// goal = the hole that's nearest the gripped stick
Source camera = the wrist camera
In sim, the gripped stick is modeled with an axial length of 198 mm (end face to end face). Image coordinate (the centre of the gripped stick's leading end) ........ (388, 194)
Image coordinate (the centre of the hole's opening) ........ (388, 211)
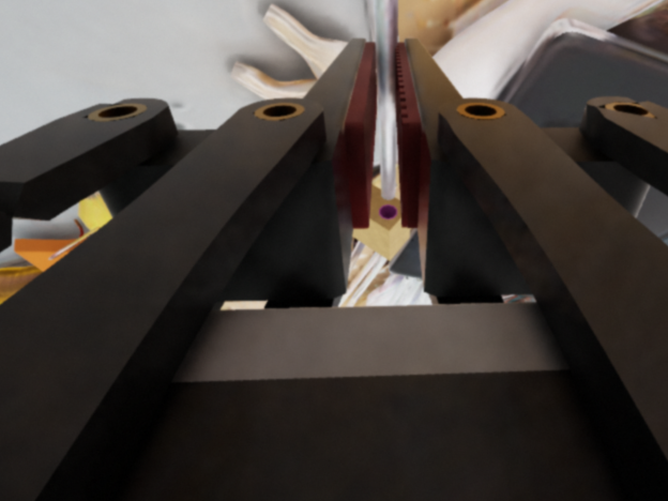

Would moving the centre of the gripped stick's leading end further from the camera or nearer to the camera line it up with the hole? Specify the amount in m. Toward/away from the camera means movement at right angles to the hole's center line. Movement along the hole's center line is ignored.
0.002 m nearer

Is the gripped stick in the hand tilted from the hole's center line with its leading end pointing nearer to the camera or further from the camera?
further
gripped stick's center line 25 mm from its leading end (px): (388, 160)
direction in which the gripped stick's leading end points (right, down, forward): [-0.03, 0.60, 0.80]
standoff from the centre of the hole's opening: 0.011 m
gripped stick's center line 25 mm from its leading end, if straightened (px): (387, 157)
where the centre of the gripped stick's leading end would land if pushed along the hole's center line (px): (388, 208)
